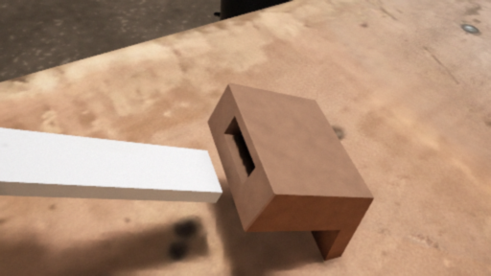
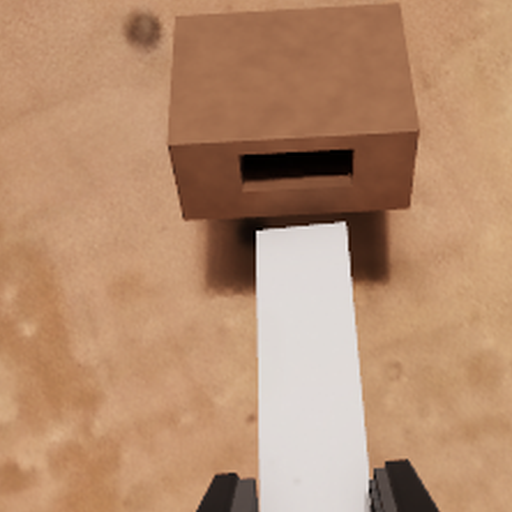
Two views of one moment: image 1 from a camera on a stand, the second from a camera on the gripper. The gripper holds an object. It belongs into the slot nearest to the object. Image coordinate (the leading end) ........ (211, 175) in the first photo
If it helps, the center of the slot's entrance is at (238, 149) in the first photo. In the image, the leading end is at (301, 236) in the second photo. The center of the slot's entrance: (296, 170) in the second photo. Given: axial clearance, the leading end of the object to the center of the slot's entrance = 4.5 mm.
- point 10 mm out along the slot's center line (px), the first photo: (213, 146)
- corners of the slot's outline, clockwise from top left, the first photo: (234, 115), (255, 167), (242, 185), (223, 133)
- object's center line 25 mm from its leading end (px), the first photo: (147, 171)
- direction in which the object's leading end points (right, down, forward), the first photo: [0.84, 0.12, 0.53]
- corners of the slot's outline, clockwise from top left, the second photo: (238, 155), (354, 148), (352, 185), (242, 191)
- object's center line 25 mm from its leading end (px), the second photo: (306, 317)
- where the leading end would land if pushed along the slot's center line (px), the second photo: (301, 222)
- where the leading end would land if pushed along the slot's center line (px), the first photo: (221, 176)
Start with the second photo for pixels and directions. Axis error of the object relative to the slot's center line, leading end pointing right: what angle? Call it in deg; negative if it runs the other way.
0
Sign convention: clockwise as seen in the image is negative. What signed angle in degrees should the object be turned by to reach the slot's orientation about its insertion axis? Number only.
-3
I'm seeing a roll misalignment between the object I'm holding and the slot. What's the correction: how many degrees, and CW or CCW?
3° CW
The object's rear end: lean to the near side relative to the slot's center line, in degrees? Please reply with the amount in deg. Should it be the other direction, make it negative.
1
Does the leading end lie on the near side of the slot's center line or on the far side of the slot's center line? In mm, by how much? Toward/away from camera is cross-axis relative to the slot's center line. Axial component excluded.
15.0 mm to the far side
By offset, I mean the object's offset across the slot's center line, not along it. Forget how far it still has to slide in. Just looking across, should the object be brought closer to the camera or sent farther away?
closer
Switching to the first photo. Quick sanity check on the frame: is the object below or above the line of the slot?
Below
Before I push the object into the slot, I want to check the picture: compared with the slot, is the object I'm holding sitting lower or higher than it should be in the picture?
lower
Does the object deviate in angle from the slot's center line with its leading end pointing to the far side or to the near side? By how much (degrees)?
1° to the far side
